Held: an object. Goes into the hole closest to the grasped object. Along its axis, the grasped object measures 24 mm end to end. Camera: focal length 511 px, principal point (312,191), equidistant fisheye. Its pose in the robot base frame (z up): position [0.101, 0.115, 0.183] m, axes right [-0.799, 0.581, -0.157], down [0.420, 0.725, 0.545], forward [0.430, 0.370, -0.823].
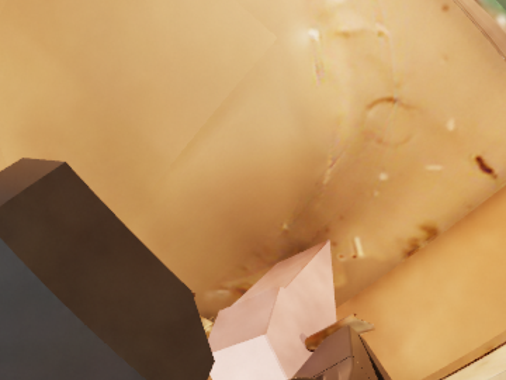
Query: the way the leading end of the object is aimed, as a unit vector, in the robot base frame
[0.98, -0.15, 0.15]
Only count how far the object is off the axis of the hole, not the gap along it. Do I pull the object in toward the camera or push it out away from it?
Push it out away from the camera, 2.7 mm.
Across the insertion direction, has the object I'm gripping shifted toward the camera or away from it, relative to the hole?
It has shifted toward the camera.
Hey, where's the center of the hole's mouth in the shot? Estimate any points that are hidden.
(307,343)
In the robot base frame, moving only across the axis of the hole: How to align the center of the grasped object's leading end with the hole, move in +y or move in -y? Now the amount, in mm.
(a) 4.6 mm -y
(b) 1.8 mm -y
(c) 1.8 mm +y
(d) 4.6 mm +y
c
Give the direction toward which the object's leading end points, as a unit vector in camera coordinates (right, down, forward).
[-0.89, 0.39, 0.24]
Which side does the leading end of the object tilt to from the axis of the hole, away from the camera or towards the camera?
towards
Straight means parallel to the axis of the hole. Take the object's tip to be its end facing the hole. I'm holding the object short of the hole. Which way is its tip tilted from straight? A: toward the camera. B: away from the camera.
A
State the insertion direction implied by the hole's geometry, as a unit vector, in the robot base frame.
[1.00, 0.00, 0.00]
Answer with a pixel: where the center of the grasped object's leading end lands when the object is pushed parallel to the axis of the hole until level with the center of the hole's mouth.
(303,345)
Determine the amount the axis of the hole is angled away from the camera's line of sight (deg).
57°
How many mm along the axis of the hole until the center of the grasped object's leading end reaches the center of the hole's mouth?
1.1 mm
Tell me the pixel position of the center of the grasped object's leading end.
(306,344)
